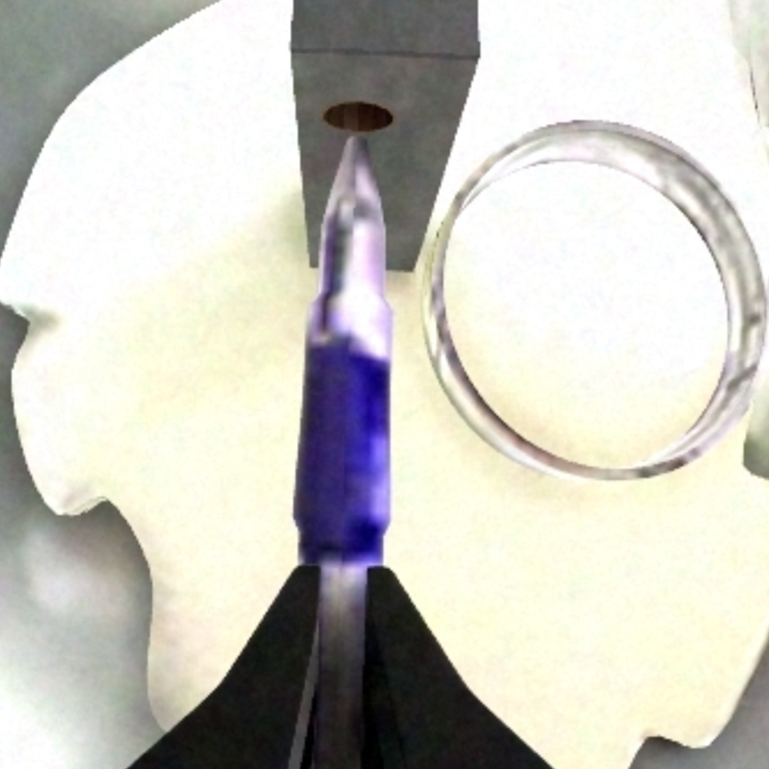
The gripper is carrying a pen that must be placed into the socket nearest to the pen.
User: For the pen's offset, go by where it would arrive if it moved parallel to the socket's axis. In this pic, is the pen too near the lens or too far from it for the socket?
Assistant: Too far
